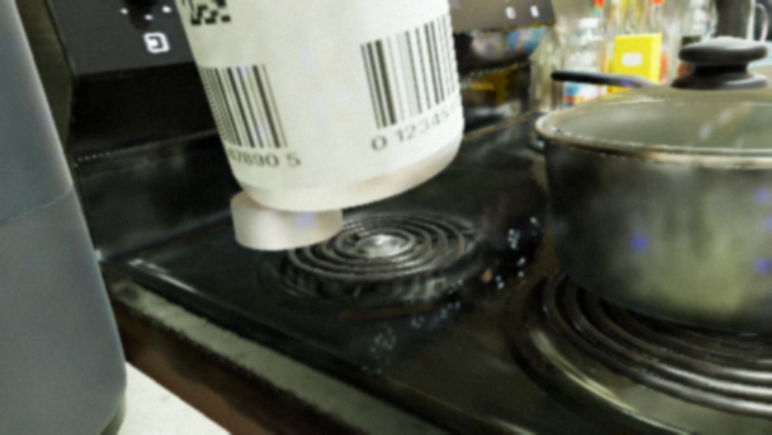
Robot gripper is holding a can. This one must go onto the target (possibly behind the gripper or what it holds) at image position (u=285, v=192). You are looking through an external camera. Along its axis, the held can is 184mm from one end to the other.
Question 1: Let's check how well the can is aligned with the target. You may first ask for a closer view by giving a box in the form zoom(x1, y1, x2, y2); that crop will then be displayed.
zoom(110, 0, 520, 410)
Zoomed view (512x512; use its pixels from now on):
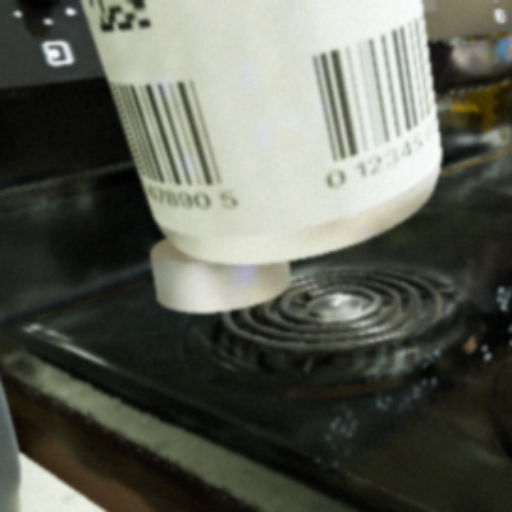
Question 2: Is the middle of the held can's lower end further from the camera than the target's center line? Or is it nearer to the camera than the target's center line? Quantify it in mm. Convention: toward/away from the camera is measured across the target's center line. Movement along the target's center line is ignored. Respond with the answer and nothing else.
nearer, 4.2 mm
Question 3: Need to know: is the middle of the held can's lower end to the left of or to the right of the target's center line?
right
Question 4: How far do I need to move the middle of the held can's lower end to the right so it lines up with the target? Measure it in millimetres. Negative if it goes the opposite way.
-16.6
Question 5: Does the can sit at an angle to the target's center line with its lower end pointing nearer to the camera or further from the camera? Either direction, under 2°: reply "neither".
further
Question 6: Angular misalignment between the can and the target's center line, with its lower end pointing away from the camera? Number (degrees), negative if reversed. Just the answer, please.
7.1
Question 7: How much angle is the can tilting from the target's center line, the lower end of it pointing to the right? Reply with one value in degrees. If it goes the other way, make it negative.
7.3
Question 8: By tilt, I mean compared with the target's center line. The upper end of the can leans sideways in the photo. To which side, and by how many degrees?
Left, 7.3°
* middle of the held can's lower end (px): [302, 203]
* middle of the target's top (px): [218, 240]
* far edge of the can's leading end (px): [289, 164]
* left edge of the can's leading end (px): [170, 234]
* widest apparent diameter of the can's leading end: 273 px
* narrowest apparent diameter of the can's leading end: 97 px
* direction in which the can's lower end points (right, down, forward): [0.19, 0.88, 0.45]
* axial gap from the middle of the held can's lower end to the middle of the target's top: 6.4 mm
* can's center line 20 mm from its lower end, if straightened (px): [291, 92]
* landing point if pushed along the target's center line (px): [306, 236]
